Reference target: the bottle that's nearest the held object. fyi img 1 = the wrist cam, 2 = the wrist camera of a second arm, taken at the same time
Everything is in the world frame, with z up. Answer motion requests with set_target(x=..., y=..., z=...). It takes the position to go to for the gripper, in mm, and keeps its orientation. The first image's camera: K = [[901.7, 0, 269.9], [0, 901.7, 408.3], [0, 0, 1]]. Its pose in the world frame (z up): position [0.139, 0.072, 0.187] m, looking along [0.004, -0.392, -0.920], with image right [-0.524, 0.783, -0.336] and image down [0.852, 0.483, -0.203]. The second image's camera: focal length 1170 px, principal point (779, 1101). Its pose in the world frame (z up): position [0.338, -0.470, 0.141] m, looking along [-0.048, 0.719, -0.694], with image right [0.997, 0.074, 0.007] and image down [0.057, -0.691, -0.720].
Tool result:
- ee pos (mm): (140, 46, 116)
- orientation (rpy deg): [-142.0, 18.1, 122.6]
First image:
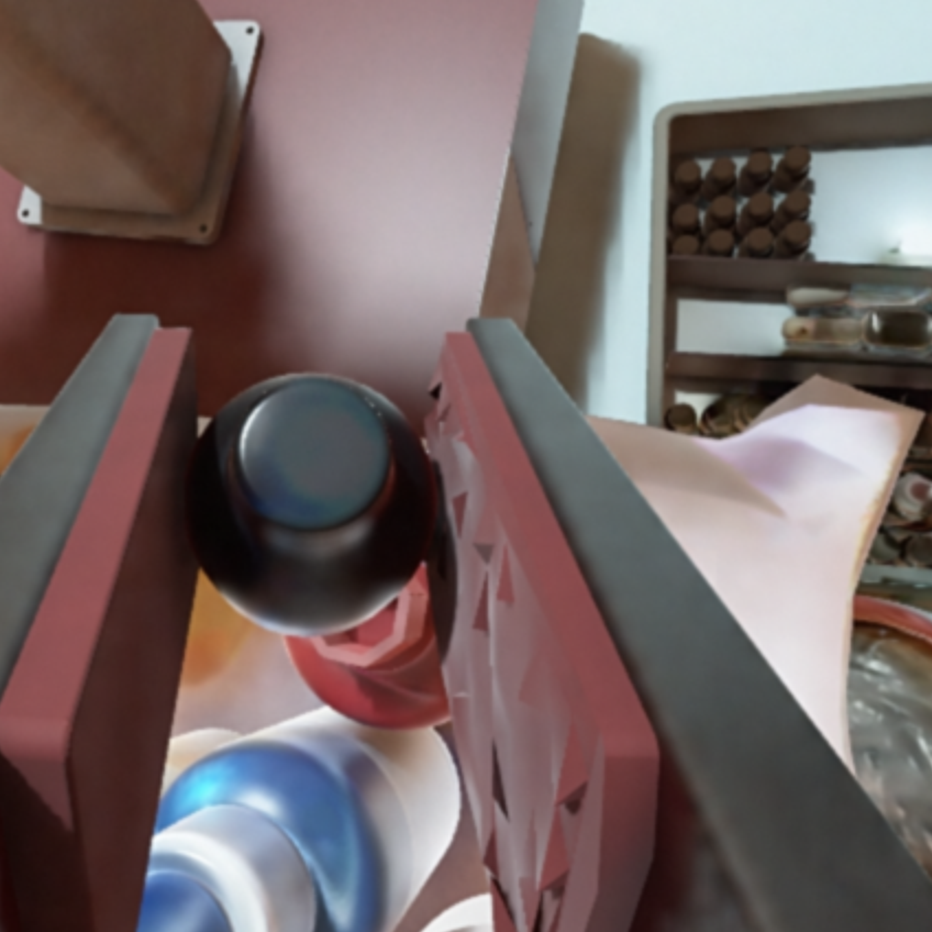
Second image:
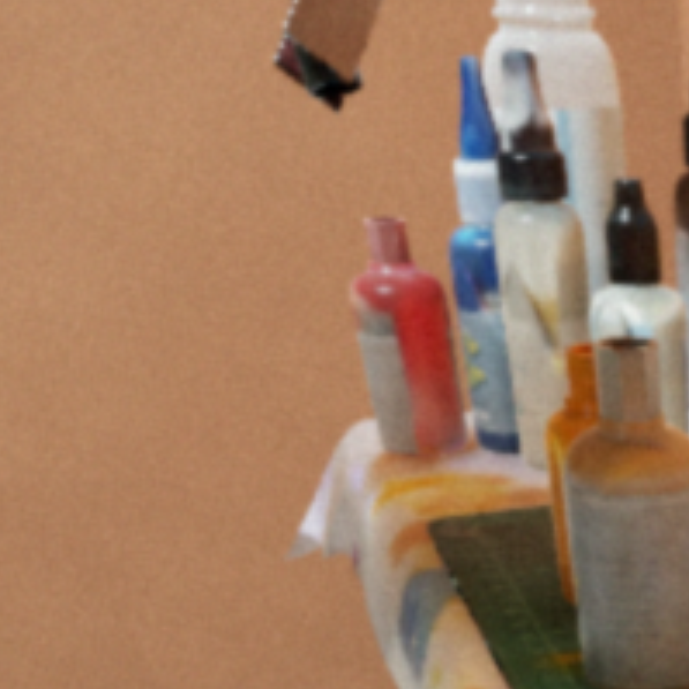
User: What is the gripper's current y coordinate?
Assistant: 46
